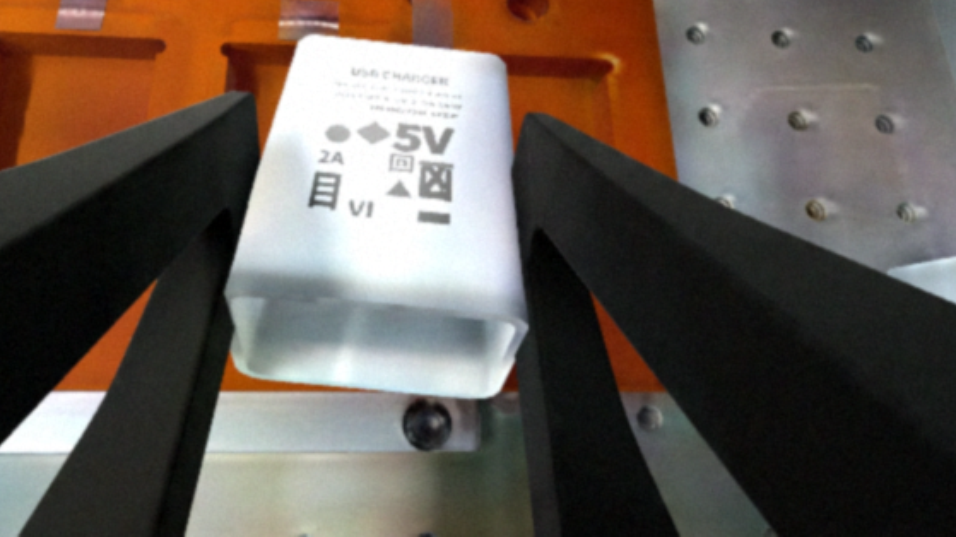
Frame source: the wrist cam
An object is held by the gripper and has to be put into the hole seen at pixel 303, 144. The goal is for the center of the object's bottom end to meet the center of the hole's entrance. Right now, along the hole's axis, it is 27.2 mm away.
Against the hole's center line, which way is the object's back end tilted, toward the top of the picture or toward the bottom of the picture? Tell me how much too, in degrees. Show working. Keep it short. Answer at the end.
Lower end at (382, 245)
20 mm back along its center line: (390, 161)
If it were straight, that would be at (389, 215)
The difference has a component of 57.8 px toward the top of the picture
At about 7.43 px/mm, that's 57.8 / 7.43 = 7.8 mm
Its back end leans asin(7.8 / 20) = 23° that way, so its lower end points toward the bottom of the picture
=> 23 degrees up
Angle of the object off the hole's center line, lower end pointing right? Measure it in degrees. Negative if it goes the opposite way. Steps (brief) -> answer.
Lower end at (382, 245)
20 mm back along its center line: (390, 161)
If it were straight, that would be at (389, 215)
The difference has a component of 1.4 px right
At about 7.72 px/mm, that's 1.4 / 7.72 = 0.2 mm
Its back end leans asin(0.2 / 20) = 1° that way, so its lower end points left
=> -1
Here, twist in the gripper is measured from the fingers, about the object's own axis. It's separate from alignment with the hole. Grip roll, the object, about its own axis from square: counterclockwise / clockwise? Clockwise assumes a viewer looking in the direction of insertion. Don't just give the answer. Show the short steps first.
Across its lower end, its midline runs from (278, 235) to (486, 255)
Square in the fingers, that would run from (277, 238) to (485, 252)
So it's rolled about 2° clockwise
=> clockwise
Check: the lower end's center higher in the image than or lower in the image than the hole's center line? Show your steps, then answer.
Lower end at (382, 245), hole at (303, 144)
Gap along the axis ≈ 27.2 mm
Pushed straight in, it lands at (376, 271)
Its miss has a component of 124.8 px toward the bottom of the picture
Scale that way ≈ 4.75 px/mm
Offset = 124.8 / 4.75 = 26.3 mm
=> lower
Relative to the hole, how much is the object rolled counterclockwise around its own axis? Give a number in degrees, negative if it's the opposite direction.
-5
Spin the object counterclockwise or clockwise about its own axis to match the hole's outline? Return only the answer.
counterclockwise
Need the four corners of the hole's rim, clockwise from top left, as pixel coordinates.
(221, 40), (396, 48), (393, 258), (196, 255)
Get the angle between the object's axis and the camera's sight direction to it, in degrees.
34
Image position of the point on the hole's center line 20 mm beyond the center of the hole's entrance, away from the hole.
(294, 106)
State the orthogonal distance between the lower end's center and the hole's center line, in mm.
30.7
